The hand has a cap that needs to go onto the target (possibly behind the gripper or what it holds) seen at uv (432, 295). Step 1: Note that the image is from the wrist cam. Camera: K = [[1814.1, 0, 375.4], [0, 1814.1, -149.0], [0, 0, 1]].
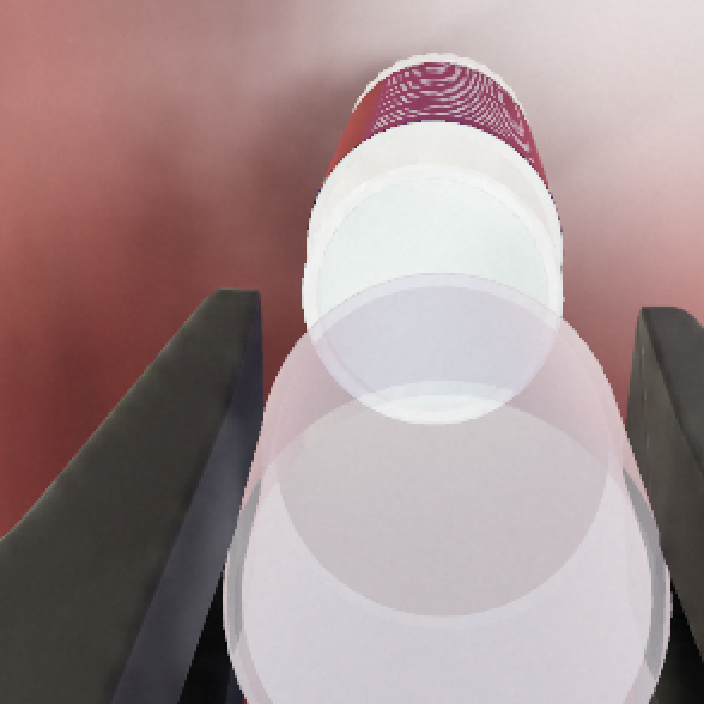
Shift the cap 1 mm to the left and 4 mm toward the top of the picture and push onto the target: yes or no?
No. Swing the cap's rear end 2° toward the top of the picture, pivoting on its leading end. Then make that move, and guide it straight on.

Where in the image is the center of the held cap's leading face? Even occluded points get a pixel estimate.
(441, 451)

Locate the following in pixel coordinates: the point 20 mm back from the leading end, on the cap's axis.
(445, 572)

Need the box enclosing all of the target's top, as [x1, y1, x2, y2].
[301, 163, 563, 426]

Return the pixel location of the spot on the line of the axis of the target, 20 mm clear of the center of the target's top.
(429, 356)

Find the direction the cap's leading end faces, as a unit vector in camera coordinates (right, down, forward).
[0.02, -0.02, 1.00]

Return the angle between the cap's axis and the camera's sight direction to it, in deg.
20°

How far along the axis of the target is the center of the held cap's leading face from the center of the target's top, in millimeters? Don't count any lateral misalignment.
Can't tell exactly from nearly end-on: roughly 16 to 33 mm. A look from the side would settle it.

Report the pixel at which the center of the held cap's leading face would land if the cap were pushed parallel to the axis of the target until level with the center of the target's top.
(443, 341)

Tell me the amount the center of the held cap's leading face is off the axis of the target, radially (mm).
4 mm
